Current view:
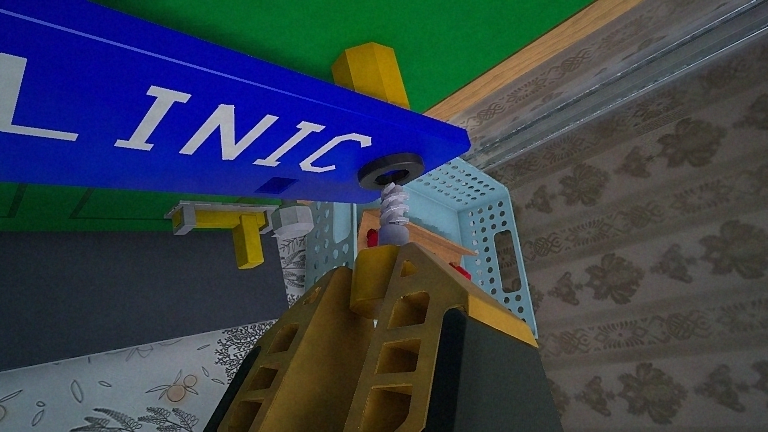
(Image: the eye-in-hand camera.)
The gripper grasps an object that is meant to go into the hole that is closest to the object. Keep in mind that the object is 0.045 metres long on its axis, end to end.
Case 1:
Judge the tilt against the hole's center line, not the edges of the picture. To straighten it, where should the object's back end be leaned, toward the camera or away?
It should be leaned away from the camera.
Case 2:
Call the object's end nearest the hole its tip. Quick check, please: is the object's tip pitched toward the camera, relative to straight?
No
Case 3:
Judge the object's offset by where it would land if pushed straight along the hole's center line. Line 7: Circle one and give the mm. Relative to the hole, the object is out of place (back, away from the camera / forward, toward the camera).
Back, away from the camera, 3 mm
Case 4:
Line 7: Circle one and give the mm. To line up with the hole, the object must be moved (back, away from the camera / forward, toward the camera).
Forward, toward the camera, 3 mm
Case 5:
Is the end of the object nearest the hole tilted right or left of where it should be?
right
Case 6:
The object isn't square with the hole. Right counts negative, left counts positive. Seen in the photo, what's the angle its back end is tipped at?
14°
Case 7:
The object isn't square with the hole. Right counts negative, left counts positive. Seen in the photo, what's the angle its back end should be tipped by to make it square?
-14°
